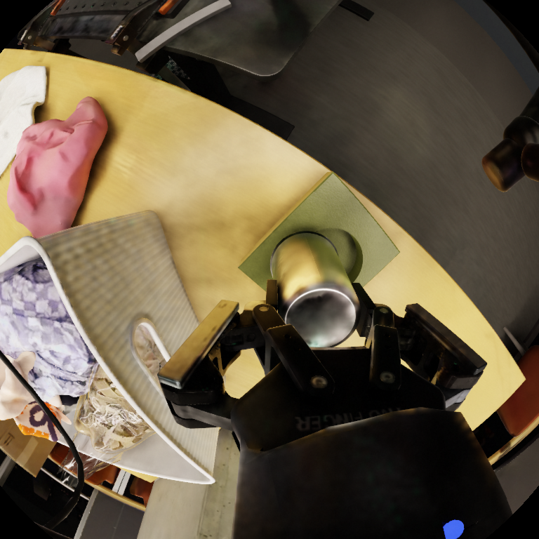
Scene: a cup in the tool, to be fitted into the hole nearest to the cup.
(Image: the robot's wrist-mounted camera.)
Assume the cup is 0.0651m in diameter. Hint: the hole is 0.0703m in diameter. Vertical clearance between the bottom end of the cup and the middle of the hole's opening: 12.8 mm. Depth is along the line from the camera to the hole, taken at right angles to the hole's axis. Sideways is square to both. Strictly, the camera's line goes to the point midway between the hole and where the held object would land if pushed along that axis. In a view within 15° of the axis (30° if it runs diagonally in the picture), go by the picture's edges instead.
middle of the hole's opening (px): [330, 262]
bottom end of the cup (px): [305, 264]
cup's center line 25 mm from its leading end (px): [308, 275]
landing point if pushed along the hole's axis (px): [303, 260]
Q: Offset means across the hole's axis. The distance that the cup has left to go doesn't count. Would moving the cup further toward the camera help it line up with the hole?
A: No
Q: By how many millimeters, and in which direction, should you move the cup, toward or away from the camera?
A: 14.4 mm away from the camera
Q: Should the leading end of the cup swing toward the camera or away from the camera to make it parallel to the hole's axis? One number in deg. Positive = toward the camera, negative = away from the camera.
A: -1
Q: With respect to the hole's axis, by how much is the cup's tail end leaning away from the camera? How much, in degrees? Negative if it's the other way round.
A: +1
